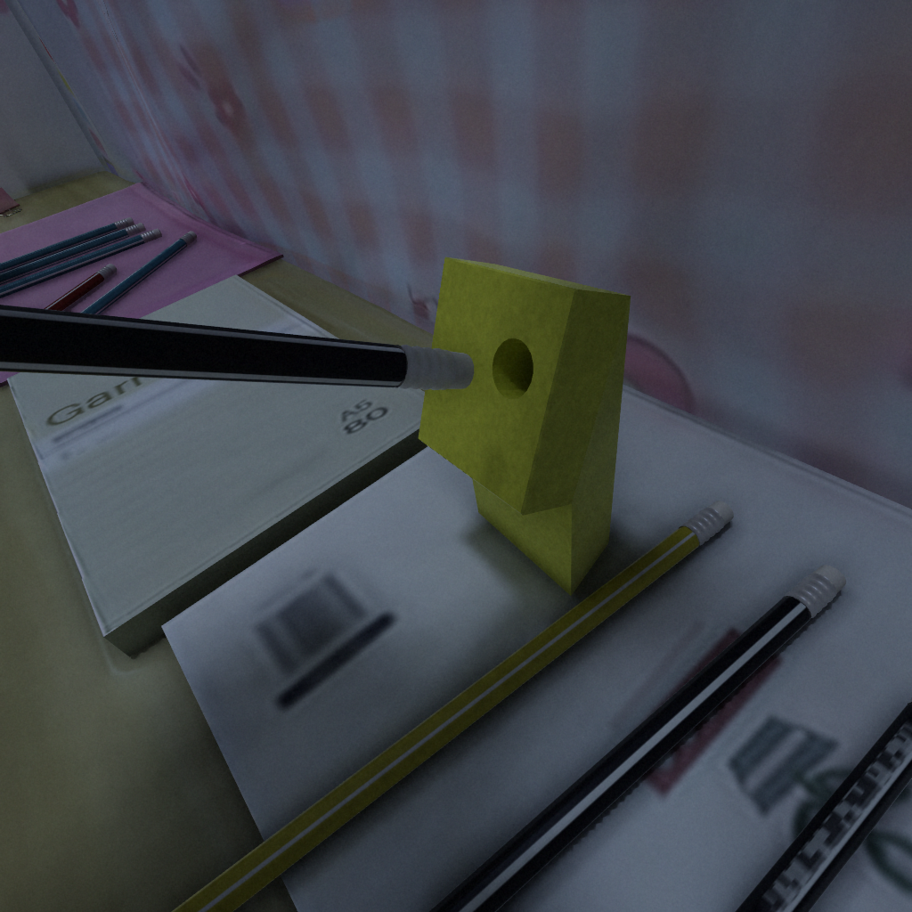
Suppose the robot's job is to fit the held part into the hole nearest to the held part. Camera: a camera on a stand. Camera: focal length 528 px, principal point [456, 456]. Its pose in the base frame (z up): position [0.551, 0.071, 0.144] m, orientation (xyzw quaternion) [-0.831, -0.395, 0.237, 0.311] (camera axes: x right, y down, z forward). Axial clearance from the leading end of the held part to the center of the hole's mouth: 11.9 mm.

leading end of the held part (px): [465, 371]
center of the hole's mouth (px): [511, 369]
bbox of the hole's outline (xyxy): [492, 338, 533, 399]
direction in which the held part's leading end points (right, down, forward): [0.78, -0.05, 0.62]
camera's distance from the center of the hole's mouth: 10.7 cm
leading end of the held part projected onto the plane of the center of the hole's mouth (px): [512, 370]
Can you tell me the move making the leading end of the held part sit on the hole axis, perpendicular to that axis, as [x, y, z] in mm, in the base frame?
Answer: [-0.3, 0.1, 0.2]
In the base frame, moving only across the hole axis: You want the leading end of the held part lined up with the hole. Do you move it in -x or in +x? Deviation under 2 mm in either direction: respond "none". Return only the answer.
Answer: none
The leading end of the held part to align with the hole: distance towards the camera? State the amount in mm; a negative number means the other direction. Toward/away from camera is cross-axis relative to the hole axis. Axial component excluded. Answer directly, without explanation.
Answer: 0
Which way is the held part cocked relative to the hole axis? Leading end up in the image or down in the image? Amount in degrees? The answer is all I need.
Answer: down, 4°
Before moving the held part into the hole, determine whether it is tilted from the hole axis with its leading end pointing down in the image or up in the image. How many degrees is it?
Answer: down, 4°
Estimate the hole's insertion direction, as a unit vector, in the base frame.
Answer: [0.03, 0.89, -0.45]
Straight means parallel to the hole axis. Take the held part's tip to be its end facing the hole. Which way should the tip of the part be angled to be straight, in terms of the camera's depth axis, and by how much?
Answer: Toward the camera, 2°
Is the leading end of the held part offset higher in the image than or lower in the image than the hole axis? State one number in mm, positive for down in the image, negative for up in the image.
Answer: 0
